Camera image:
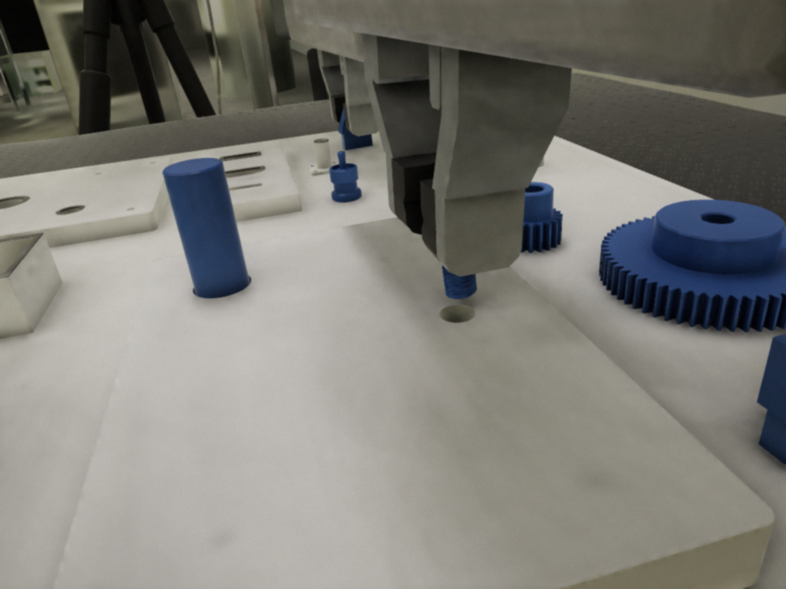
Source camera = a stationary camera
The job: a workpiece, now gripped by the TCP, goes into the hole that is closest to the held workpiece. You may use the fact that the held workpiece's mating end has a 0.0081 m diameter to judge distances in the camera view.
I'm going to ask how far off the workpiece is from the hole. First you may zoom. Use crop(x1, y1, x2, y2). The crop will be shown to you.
crop(420, 260, 520, 360)
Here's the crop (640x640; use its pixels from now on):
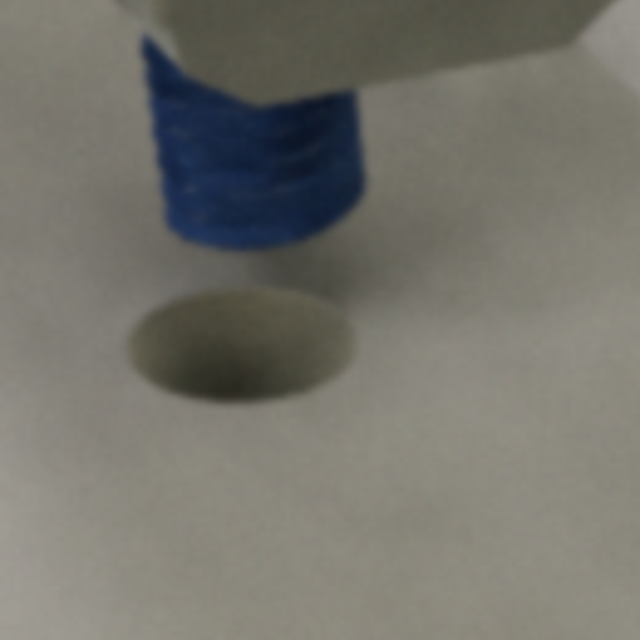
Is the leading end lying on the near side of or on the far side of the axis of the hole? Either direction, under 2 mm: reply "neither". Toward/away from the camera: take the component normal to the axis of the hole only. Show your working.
Leading end at x=265, y=198, hole at x=243, y=341
Gap along the axis ≈ 3.6 mm
Pushed straight in, it lands at x=268, y=278
Its miss has a component of 61.7 px to the far side
Scale that way ≈ 12.25 px/mm
Offset = 61.7 / 12.25 = 5.0 mm
Answer: far side
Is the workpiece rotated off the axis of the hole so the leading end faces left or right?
right
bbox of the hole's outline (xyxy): [129, 286, 357, 399]
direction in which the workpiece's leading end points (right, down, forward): [0.16, 0.85, 0.49]
